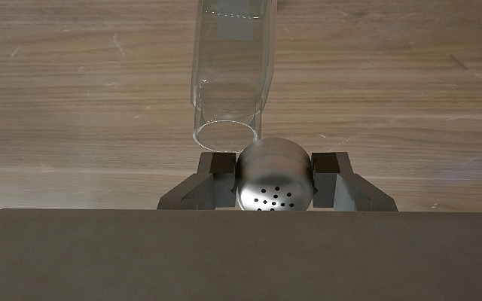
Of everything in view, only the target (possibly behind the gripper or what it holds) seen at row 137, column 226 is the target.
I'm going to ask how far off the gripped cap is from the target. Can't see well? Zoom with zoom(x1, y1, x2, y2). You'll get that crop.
zoom(120, 11, 410, 301)
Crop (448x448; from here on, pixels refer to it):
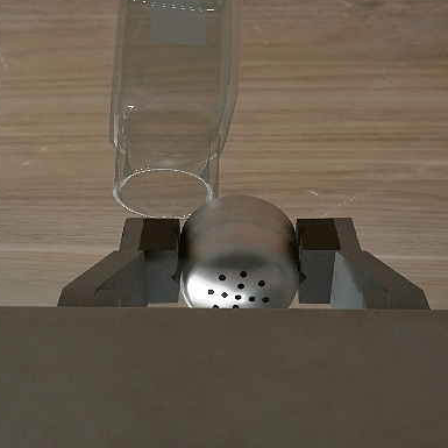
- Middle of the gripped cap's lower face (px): (237, 244)
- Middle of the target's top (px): (165, 194)
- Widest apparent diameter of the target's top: 106 px
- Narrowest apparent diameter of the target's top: 54 px
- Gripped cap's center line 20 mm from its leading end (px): (238, 291)
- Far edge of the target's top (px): (166, 220)
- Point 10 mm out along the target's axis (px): (163, 225)
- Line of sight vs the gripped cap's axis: 36°
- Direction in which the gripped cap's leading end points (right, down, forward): [0.06, -0.55, 0.83]
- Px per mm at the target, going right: 3.5
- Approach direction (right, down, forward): [0.04, -0.87, 0.49]
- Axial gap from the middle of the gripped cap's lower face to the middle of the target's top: 13.0 mm
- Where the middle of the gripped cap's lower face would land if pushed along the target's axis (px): (238, 204)

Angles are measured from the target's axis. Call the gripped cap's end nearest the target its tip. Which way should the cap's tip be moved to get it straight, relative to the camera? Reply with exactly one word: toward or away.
toward

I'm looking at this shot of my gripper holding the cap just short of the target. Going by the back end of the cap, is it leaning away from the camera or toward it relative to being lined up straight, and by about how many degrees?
Toward the camera, 27°

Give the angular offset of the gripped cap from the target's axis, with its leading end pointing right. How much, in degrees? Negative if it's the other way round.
+1

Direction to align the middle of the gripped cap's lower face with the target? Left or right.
Left

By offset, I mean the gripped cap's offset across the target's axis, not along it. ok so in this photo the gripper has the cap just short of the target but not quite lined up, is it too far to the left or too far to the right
too far to the right

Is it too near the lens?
No

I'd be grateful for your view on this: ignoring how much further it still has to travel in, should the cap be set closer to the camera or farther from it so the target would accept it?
closer
